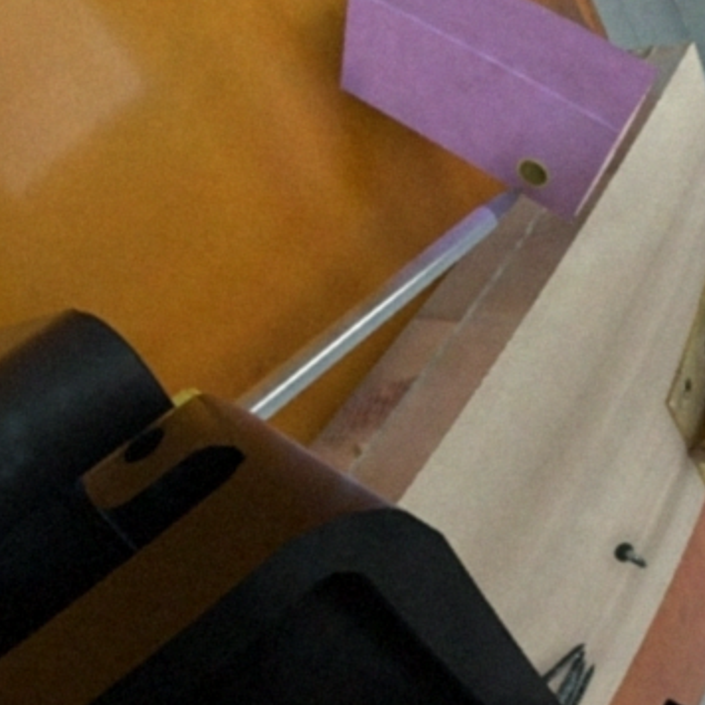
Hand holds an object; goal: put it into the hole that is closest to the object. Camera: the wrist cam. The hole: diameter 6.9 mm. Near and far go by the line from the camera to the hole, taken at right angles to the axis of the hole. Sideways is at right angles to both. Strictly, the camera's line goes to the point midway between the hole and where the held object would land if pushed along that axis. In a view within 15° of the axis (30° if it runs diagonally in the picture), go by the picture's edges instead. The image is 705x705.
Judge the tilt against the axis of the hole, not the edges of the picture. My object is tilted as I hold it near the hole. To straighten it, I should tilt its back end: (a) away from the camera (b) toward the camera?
a
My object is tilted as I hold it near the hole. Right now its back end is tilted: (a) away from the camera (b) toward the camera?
b
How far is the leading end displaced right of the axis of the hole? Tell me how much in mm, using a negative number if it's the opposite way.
0
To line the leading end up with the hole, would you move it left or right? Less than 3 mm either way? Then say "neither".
neither
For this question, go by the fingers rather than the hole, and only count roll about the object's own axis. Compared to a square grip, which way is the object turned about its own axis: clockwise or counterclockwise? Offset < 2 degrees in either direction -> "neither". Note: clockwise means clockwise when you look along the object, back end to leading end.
counterclockwise
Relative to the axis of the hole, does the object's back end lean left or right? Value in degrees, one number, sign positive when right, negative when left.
-10
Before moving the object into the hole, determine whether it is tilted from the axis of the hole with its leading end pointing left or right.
right
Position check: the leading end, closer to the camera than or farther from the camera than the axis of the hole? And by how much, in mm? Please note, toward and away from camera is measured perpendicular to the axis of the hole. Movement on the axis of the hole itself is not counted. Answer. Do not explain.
4 mm farther
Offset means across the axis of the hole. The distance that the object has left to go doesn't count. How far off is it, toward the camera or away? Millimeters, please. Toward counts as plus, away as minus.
-4 mm
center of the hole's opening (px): (533, 173)
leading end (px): (520, 189)
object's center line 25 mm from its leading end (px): (450, 247)
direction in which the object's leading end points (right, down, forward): [0.64, -0.50, 0.58]
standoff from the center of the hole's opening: 3 mm
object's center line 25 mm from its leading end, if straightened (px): (464, 262)
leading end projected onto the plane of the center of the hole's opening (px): (526, 181)
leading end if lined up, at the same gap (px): (527, 180)
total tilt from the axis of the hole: 10 degrees
